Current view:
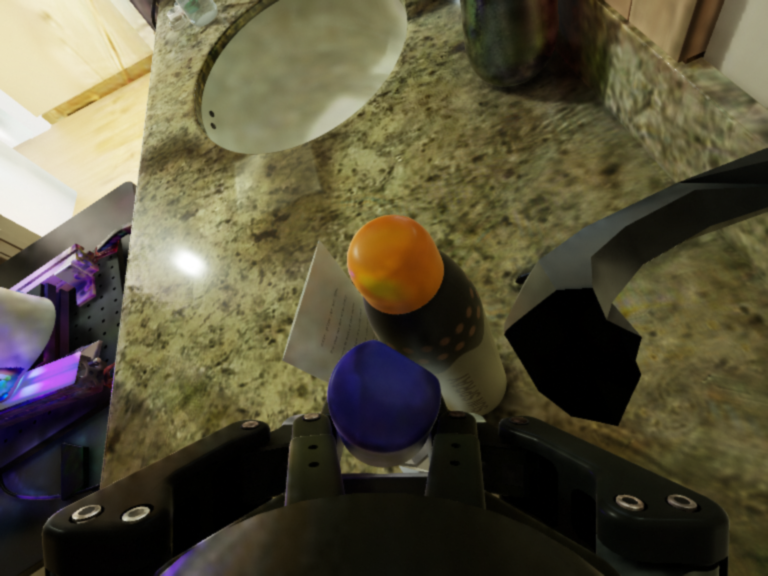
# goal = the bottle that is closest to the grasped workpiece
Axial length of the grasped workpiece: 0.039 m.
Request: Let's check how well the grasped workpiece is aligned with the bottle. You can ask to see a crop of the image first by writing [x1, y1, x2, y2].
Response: [290, 330, 500, 540]
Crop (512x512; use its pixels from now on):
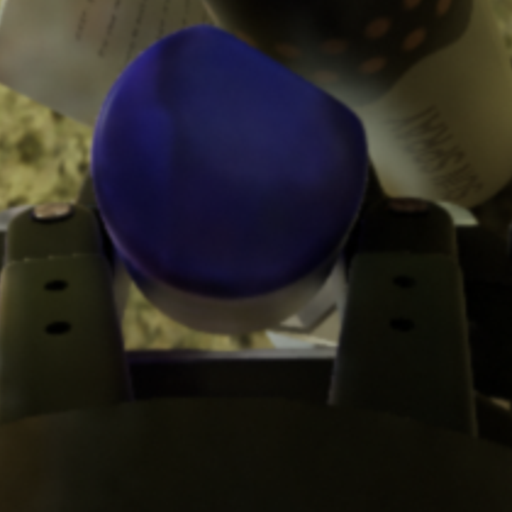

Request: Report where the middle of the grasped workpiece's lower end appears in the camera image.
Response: (229, 211)

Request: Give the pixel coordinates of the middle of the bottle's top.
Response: (290, 265)

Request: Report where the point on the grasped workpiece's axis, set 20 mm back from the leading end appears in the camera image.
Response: (229, 181)

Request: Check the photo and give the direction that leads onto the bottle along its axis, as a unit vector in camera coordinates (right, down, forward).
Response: [0.32, 0.45, 0.84]

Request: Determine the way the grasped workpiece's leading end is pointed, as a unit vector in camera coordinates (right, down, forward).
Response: [0.00, 0.48, 0.88]

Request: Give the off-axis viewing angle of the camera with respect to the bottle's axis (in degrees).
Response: 17

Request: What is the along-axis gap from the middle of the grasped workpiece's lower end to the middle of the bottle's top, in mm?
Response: 34.3

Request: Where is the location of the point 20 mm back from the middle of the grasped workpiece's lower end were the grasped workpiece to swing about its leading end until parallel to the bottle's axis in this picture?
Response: (183, 185)

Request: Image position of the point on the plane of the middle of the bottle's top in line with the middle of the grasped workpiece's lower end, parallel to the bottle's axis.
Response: (288, 245)

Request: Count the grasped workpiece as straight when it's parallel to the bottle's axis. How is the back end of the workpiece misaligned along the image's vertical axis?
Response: Tilted up

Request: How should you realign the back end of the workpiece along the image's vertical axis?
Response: Tilt it down

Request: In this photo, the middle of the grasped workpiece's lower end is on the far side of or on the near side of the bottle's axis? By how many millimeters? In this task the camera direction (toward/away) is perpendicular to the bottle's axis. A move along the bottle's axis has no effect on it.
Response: 1.9 mm to the far side

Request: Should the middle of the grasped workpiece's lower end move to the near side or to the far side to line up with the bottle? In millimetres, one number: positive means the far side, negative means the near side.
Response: -1.9

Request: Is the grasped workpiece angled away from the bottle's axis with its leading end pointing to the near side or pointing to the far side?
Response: Far side

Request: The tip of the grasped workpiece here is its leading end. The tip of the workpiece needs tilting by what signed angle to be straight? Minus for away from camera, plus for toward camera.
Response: +16°

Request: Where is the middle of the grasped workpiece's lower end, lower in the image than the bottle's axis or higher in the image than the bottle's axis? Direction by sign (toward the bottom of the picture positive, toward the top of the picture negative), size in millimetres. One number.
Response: -3.0

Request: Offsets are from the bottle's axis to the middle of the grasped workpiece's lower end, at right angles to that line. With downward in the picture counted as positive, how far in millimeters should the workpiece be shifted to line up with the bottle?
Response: +3.0 mm
